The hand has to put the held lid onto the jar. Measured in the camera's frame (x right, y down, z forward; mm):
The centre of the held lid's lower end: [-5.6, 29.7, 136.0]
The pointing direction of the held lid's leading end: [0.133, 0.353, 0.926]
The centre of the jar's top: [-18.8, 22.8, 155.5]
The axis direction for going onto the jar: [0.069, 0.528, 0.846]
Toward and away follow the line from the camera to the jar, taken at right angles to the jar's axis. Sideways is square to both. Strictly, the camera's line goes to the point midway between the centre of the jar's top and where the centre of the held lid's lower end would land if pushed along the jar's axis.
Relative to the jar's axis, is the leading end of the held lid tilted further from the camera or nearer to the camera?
Further
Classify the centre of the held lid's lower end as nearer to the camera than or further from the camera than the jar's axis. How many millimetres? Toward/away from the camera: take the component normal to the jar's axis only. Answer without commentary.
Nearer, 20.3 mm
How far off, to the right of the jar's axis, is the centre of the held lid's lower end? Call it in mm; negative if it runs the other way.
7.2
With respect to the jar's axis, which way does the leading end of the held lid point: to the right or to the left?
Right
